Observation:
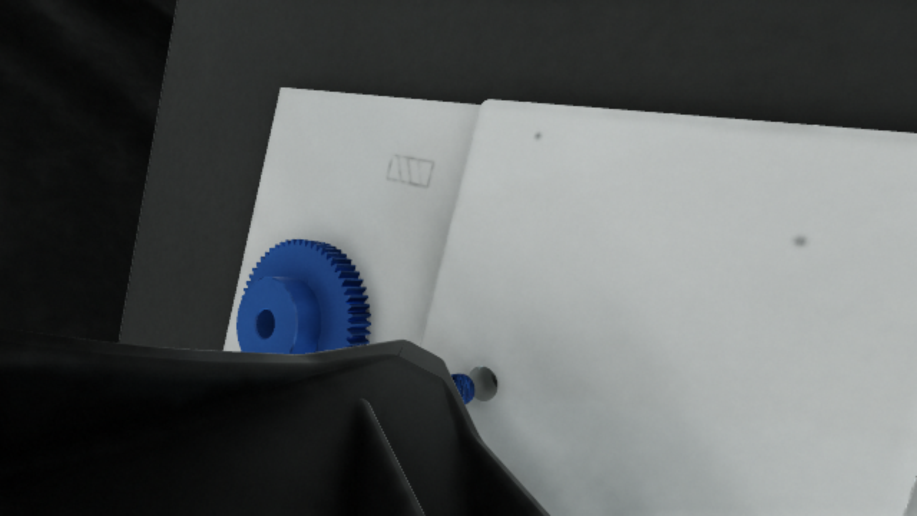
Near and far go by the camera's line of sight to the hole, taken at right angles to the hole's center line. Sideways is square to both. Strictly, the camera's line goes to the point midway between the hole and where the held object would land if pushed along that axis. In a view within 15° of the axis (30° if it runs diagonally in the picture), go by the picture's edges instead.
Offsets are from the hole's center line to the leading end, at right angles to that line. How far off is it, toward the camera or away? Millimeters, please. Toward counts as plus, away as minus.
-3.6 mm
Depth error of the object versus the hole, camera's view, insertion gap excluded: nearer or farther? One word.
farther
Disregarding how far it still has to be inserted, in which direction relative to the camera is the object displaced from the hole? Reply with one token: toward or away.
away
